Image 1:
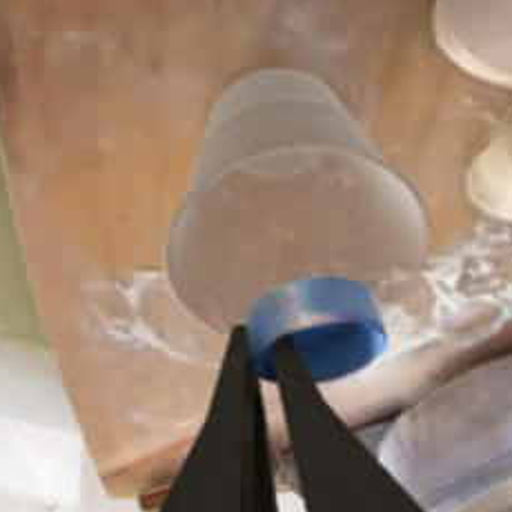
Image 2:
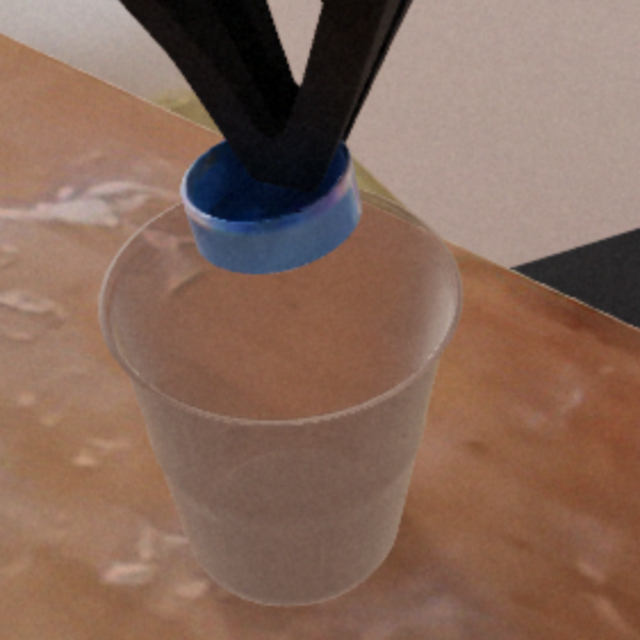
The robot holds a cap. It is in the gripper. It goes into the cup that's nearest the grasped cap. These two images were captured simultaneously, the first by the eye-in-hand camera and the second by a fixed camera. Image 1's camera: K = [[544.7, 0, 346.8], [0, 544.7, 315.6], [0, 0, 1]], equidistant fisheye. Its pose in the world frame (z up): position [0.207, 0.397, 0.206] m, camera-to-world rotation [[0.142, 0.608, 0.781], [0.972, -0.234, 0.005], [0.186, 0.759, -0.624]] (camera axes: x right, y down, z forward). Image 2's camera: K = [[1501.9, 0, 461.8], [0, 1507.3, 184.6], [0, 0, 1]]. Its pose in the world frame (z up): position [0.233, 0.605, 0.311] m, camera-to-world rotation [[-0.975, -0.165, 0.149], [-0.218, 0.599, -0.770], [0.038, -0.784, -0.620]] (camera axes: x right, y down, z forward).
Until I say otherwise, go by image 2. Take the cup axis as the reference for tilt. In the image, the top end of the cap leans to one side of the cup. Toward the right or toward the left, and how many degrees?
Toward the left, 10°
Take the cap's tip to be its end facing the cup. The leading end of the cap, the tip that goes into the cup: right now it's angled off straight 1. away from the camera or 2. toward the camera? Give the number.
2
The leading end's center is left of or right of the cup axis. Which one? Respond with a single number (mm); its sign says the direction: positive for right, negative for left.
0
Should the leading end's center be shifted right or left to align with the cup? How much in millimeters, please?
0 mm
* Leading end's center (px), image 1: (311, 312)
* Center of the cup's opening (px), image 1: (300, 263)
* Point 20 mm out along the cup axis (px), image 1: (310, 319)
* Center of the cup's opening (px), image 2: (282, 289)
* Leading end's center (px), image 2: (279, 223)
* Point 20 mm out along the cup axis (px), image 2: (279, 213)
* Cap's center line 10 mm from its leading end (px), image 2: (268, 182)
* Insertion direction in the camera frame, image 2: [-0.04, 0.78, 0.62]
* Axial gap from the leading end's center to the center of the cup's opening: 18 mm
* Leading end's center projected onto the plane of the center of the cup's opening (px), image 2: (282, 290)
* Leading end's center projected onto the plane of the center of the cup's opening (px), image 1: (301, 262)
